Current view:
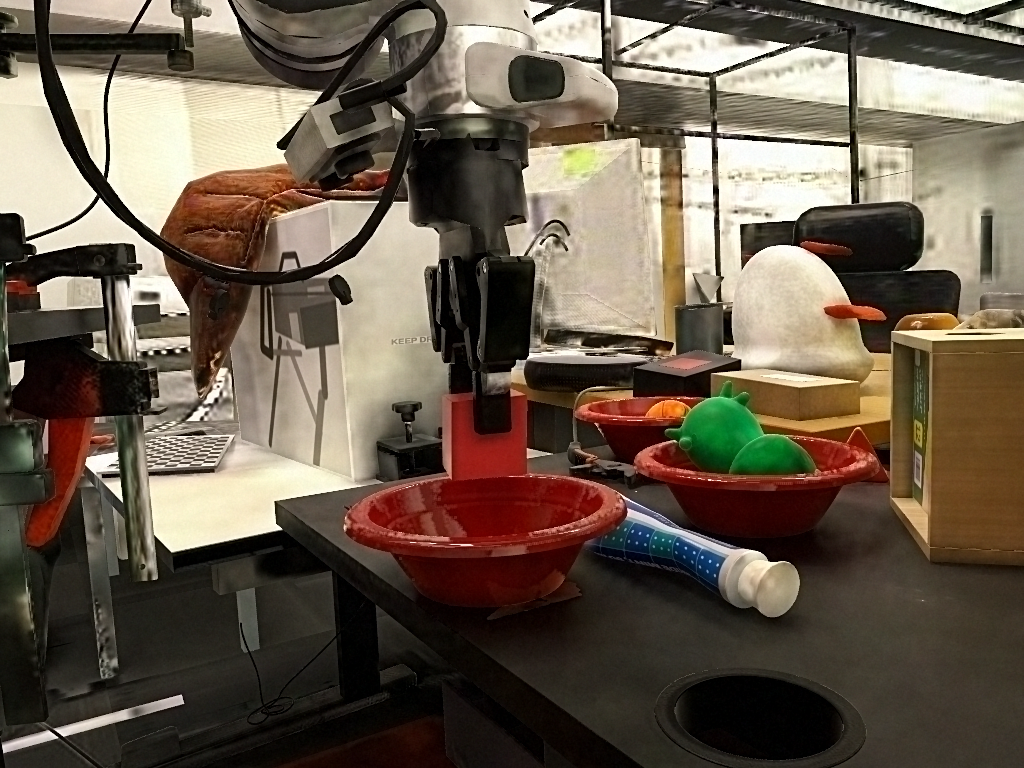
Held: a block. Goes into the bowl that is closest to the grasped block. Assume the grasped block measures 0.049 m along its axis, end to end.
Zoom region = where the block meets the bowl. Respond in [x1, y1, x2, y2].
[210, 310, 610, 710]
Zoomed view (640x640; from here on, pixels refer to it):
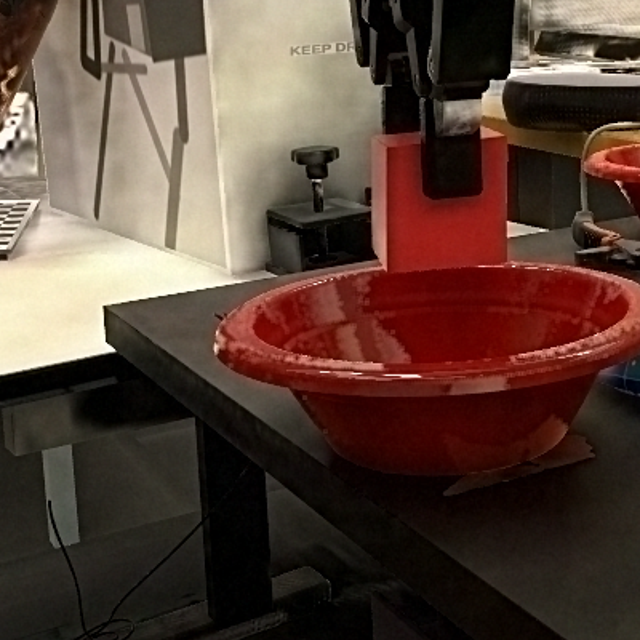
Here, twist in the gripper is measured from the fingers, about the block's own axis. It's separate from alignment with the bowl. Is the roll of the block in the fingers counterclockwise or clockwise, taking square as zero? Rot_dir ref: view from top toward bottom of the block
clockwise
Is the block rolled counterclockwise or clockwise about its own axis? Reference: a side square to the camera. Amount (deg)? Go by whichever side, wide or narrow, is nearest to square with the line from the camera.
9° counterclockwise
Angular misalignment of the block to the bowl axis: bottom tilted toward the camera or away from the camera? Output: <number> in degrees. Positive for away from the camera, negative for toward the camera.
0
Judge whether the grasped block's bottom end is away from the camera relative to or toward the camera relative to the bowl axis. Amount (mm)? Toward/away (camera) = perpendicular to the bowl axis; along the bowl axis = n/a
Unclear from this view: probably between 3 mm toward and 8 mm away. I'd look again from closer, or from another side.
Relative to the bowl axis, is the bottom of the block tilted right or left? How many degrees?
1° left
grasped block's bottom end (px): [437, 256]
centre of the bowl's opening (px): [442, 307]
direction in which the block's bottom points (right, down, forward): [0.04, 0.99, 0.11]
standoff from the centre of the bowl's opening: 21 mm
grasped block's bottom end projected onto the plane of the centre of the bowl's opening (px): [439, 307]
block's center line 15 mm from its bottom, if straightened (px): [435, 218]
